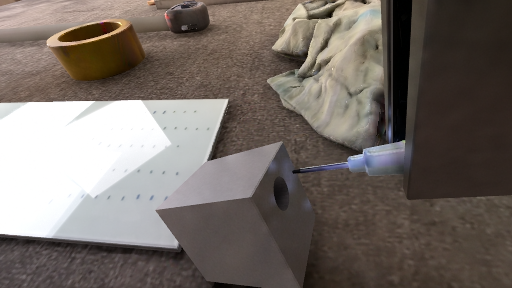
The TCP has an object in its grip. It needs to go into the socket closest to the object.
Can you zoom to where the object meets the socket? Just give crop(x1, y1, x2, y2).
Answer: crop(220, 98, 410, 288)
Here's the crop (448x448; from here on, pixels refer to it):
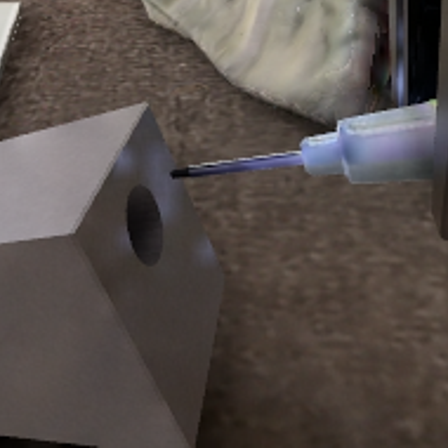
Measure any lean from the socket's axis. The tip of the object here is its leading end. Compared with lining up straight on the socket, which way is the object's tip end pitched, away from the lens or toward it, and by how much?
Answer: Toward the lens, 6°
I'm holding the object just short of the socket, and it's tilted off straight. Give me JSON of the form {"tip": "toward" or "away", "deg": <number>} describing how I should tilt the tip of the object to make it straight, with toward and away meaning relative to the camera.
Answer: {"tip": "away", "deg": 6}
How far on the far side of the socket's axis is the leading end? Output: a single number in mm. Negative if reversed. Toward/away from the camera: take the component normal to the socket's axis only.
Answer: 0.2
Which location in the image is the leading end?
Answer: [170, 174]
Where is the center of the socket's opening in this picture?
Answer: [145, 224]
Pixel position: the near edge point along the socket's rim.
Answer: [127, 229]
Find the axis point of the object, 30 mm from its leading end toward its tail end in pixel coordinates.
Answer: [395, 145]
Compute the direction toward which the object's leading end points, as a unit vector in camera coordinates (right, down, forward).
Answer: [-0.89, 0.18, 0.42]
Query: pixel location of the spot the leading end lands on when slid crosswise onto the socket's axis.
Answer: [178, 220]
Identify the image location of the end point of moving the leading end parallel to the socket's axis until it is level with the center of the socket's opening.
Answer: [138, 180]
